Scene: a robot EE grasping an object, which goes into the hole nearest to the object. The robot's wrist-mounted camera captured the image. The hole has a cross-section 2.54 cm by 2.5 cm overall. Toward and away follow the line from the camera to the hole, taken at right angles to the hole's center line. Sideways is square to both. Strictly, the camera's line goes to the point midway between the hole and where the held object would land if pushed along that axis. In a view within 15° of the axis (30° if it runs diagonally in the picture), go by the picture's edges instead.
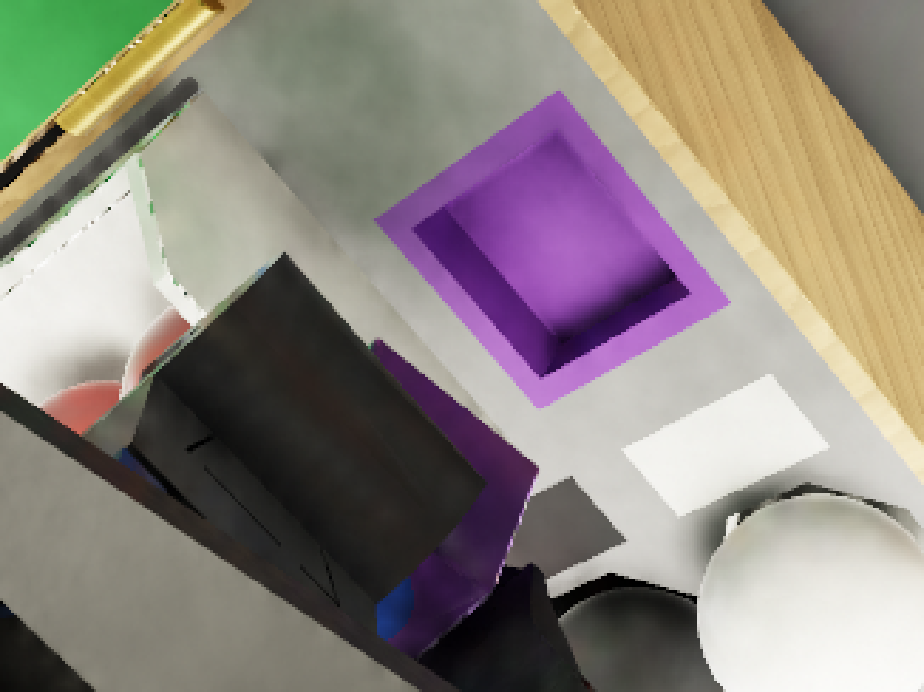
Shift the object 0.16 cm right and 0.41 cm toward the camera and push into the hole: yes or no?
No. Tilt the object's tail end 4° left and 7° away from the camera, pivoting on its leading end. Turn it 11° clockwise, as seen from its tail end. Then make that move, and guide it straight in.
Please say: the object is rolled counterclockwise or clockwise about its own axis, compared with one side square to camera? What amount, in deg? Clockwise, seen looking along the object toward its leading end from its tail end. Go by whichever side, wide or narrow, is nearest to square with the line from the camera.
15° clockwise
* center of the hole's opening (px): [548, 260]
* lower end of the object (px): [400, 462]
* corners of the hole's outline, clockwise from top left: [410, 225], [558, 128], [692, 297], [539, 380]
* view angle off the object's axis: 38°
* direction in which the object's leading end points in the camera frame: [0.25, -0.57, 0.79]
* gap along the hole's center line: 3.81 cm
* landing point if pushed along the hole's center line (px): [522, 276]
